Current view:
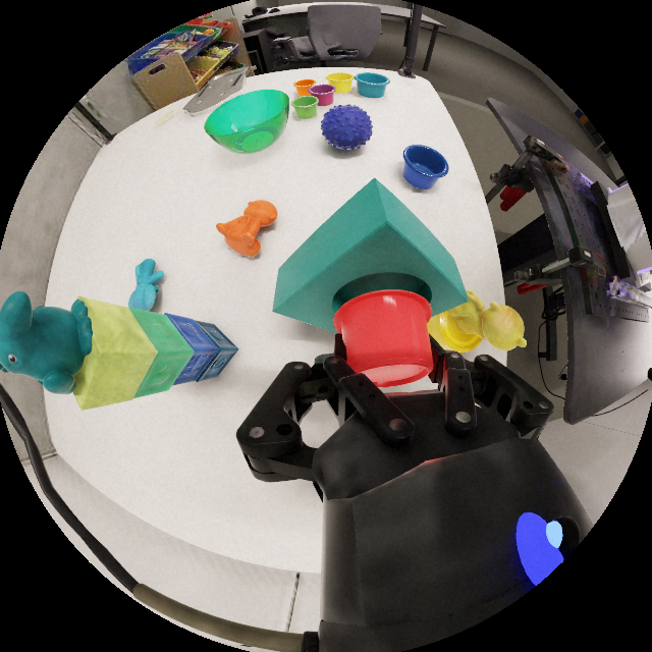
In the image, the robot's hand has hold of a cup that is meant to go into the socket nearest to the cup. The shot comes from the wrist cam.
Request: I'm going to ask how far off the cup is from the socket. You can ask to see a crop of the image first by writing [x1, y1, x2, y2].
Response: [280, 220, 500, 440]
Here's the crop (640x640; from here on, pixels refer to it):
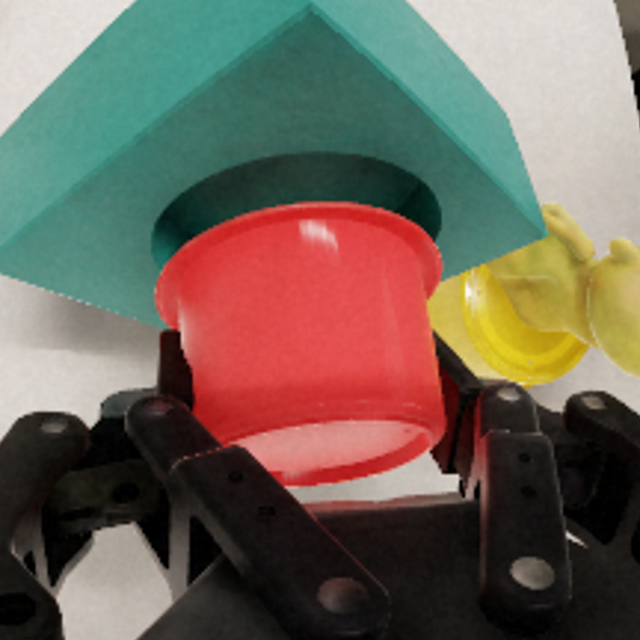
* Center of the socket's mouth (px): [297, 244]
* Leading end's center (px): [299, 285]
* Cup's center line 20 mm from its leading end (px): [308, 360]
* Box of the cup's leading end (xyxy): [156, 196, 438, 346]
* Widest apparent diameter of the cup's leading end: 284 px
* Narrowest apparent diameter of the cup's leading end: 146 px
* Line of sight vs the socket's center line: 60°
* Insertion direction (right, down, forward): [0.01, -0.90, 0.43]
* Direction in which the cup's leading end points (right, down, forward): [0.00, -0.88, 0.48]
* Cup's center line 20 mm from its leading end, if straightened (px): [307, 362]
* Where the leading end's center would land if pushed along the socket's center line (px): [294, 244]
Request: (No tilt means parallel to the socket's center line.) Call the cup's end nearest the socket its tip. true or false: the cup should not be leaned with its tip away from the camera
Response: true
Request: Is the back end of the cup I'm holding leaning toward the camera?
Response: Yes.
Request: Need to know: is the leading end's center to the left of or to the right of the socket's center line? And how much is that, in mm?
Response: 0.8 mm left
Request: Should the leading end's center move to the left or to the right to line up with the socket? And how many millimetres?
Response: 0.8 mm right
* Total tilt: 3°
